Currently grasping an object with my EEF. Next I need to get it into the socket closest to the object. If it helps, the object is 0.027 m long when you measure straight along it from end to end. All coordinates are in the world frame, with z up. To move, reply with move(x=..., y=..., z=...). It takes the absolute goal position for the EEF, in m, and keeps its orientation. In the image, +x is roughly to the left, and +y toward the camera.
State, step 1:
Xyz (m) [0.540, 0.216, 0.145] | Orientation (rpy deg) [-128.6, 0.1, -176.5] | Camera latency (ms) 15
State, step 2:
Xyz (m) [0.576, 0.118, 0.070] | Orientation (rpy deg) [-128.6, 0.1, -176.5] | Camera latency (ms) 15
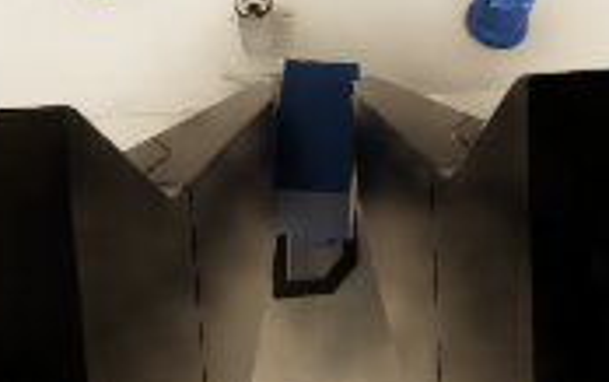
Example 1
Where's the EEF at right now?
[0.576, 0.118, 0.070]
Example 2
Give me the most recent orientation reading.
[-128.6, 0.1, -176.5]
